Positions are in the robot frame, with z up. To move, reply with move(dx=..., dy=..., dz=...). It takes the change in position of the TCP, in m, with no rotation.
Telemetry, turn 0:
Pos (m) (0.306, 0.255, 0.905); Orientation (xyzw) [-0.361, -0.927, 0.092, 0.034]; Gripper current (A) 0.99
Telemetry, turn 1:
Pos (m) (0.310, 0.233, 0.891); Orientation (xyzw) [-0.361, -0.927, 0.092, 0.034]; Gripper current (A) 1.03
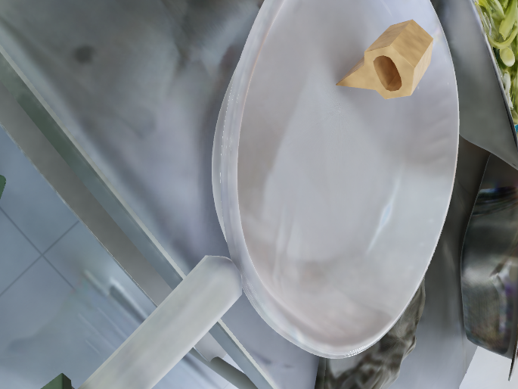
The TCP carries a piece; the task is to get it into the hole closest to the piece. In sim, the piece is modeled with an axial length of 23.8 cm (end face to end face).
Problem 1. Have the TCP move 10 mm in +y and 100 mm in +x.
move(dx=0.100, dy=0.010, dz=0.000)
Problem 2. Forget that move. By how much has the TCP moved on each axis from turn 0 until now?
(0.004, -0.022, -0.014)
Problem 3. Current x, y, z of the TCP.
(0.310, 0.233, 0.891)
